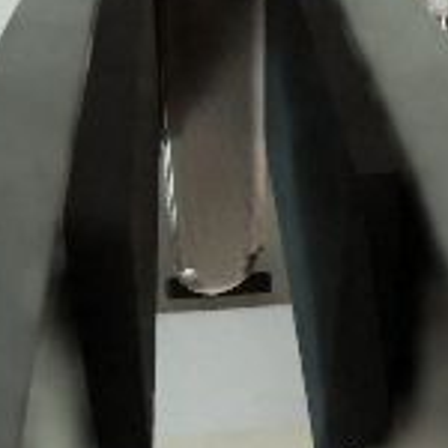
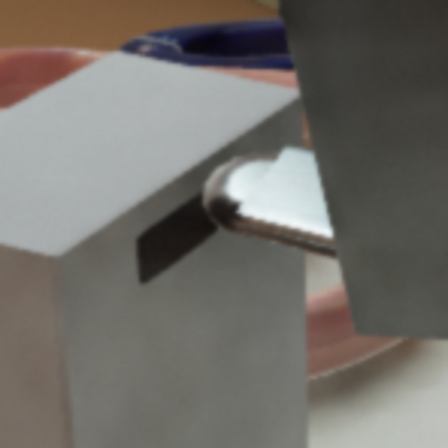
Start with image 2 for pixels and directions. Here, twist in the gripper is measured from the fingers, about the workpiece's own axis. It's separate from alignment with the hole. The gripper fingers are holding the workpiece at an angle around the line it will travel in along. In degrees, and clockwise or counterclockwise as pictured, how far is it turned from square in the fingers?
18 degrees, counterclockwise
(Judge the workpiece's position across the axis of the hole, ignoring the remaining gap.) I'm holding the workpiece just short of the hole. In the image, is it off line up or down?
up
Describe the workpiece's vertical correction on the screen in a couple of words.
Move it down
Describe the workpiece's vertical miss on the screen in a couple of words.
Too far up
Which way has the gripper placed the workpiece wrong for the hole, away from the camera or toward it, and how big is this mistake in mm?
Toward the camera, 2.3 mm.
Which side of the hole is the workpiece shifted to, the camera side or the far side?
The camera side, 2.3 mm.
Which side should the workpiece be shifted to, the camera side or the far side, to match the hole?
The far side, 2.3 mm.
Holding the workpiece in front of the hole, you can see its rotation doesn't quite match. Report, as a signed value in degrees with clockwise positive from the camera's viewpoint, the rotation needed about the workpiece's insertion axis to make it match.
+17 degrees
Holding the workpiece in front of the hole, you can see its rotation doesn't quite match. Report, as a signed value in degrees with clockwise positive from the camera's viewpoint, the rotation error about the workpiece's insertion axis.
-17 degrees
